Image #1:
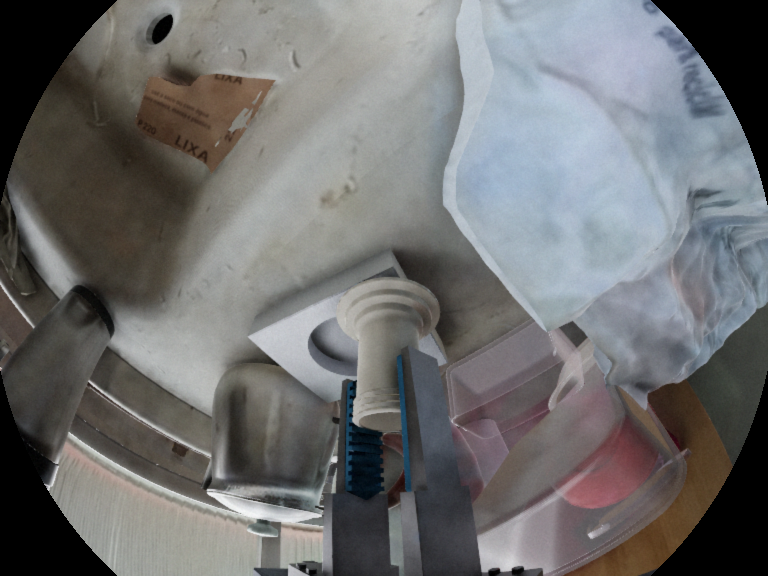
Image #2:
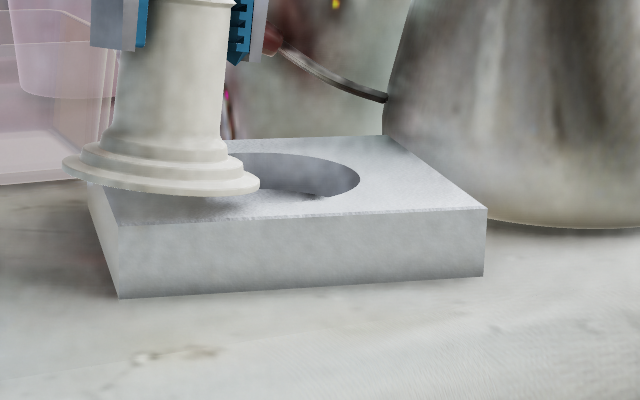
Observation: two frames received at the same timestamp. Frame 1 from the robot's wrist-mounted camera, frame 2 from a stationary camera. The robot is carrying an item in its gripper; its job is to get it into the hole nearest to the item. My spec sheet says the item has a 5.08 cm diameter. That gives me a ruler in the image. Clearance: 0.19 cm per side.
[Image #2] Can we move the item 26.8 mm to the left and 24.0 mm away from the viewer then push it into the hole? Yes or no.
No. That move goes the wrong way. Tilt the item's tail end 6° to the left and 6° toward the viewer, pivoting on its leading end. Move the item 26.8 mm to the right and 24.0 mm away from the viewer. Then guide it straight in.
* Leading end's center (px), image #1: (388, 315)
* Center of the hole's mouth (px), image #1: (354, 349)
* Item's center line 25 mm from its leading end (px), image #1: (389, 359)
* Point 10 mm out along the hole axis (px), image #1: (354, 362)
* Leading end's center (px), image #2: (161, 177)
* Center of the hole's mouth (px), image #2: (261, 175)
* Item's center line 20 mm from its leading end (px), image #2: (169, 100)
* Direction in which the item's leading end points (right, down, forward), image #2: [-0.12, 0.98, 0.16]
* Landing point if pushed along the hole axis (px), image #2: (161, 198)
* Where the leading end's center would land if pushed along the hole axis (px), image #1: (387, 308)
